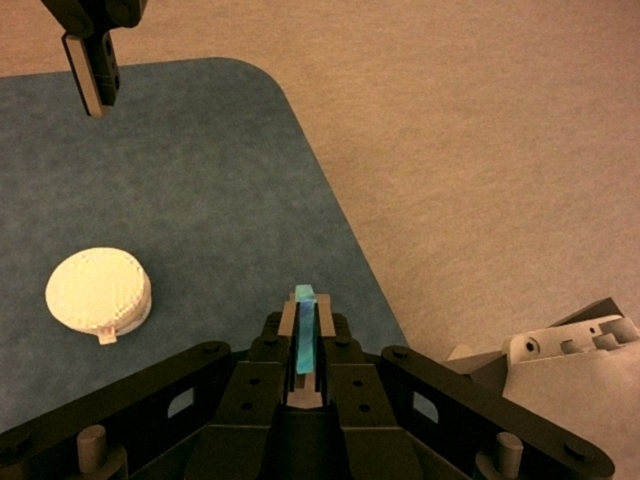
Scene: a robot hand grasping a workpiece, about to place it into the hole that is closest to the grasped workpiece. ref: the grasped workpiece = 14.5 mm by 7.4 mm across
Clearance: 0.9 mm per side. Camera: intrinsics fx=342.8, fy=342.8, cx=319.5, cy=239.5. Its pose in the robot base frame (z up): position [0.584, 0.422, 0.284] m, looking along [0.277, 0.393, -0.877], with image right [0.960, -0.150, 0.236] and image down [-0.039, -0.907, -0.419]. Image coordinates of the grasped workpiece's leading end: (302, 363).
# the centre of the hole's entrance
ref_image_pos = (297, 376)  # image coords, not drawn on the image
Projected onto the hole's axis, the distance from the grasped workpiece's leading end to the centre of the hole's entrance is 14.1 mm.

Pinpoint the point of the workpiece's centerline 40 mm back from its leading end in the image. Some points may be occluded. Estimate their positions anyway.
(305, 296)
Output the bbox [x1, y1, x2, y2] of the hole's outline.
[288, 365, 306, 388]
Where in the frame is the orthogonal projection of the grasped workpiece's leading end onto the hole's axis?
(299, 356)
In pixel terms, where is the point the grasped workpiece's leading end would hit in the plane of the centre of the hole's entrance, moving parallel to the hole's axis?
(301, 383)
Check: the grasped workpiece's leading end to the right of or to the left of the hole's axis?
right
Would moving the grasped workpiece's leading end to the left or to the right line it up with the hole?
left
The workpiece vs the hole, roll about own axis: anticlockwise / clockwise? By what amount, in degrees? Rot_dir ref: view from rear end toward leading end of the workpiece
anticlockwise, 10.3 degrees
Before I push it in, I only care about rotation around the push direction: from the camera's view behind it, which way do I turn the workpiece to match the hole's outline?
Clockwise
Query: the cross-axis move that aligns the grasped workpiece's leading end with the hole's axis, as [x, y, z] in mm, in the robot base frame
[-0.6, 3.9, -3.4]
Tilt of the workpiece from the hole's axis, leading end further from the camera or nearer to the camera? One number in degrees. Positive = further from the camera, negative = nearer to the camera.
-0.7
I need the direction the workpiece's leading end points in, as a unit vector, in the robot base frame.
[0.02, -0.67, -0.74]
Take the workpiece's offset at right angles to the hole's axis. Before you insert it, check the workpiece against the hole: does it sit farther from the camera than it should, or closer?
Closer
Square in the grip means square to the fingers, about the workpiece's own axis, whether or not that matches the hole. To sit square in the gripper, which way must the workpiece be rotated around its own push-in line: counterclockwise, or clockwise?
It must be rotated clockwise, by 11.3 degrees.
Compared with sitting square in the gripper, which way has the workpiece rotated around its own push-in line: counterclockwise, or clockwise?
It has rotated counterclockwise, by 11.3 degrees.
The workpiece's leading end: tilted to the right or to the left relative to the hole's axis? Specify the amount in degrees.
right, 1.4 degrees
